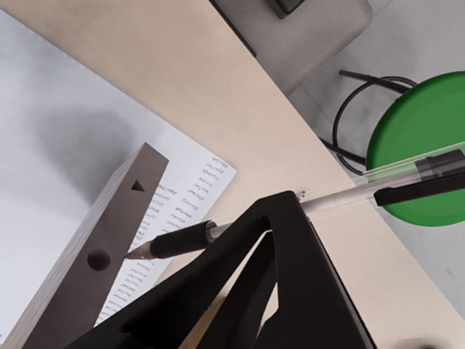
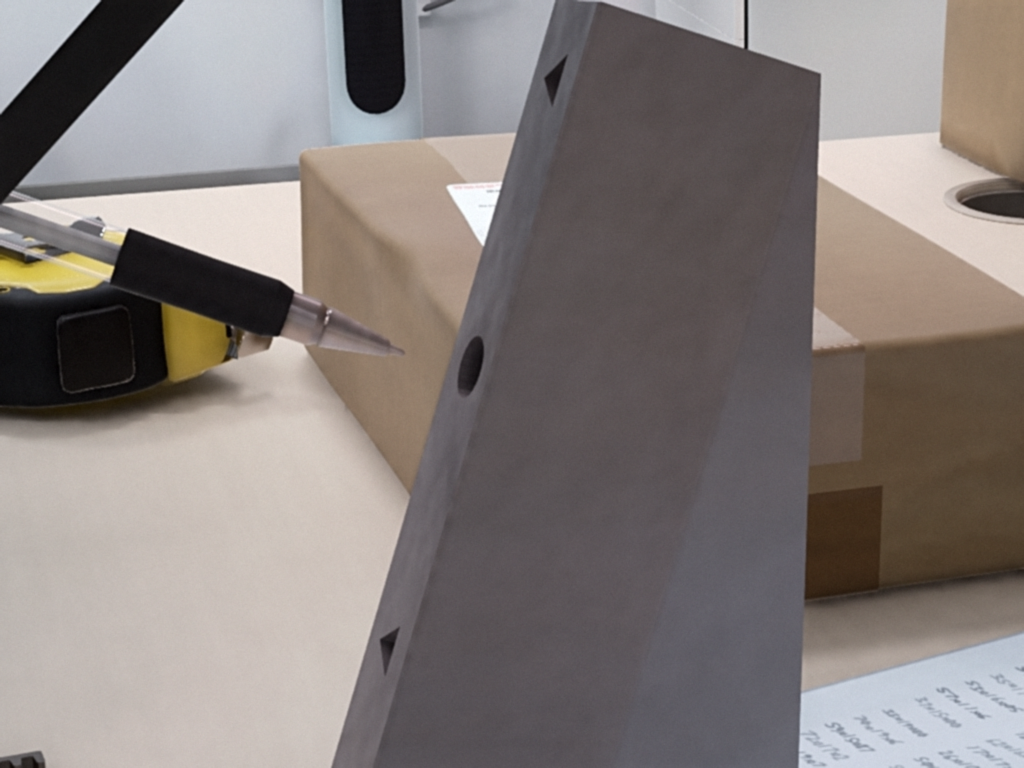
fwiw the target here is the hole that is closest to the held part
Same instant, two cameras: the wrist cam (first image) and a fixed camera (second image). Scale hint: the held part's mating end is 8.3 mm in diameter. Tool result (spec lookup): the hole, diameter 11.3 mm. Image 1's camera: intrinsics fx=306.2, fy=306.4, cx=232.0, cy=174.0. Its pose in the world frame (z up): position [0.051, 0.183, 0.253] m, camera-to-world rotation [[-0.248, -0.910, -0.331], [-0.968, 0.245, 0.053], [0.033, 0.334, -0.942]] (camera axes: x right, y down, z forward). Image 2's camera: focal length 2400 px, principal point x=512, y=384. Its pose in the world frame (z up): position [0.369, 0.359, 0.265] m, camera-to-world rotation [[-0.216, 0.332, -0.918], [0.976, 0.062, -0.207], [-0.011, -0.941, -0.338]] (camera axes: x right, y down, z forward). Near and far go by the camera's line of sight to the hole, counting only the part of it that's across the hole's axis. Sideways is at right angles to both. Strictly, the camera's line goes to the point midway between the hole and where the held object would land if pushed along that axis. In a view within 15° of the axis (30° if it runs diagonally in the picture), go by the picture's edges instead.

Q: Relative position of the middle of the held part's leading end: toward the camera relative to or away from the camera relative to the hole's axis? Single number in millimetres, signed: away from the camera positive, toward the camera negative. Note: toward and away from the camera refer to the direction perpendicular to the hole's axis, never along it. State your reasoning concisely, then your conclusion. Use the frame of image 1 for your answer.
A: Image 1: leading end at x=124, y=257, hole at x=99, y=259
Image 2: leading end at x=404, y=354, hole at x=470, y=366
Let g be the gap along the axis, d the offset away from image 1's camera, and s the offset downward in image 1
s ≈ 6.1 mm
In image 1 it looks 9.0 mm out along the axis: 0.52 g + 0.85 d - 0.03 s = 9.0
In image 2 it looks 12.0 mm out along the axis: 0.94 g + 0.18 d + 0.29 s = 12.0
Solving: g = 10.0 mm, d = 4.7 mm
Answer: 4.7

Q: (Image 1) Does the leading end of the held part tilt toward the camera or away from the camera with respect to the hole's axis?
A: Toward

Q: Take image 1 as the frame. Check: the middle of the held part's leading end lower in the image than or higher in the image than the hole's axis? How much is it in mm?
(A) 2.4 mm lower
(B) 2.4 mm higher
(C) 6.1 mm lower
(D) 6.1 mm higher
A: C

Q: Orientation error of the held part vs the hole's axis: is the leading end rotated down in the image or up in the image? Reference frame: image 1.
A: Up
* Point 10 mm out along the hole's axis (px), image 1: x=109, y=252
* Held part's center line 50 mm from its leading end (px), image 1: x=206, y=234
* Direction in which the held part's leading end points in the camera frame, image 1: [-0.83, 0.31, 0.47]
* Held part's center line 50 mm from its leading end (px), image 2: x=135, y=261
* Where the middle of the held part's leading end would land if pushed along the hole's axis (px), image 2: x=455, y=367
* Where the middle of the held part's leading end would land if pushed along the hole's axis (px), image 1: x=113, y=264

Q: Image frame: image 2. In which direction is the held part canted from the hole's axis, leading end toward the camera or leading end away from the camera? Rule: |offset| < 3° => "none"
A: Toward
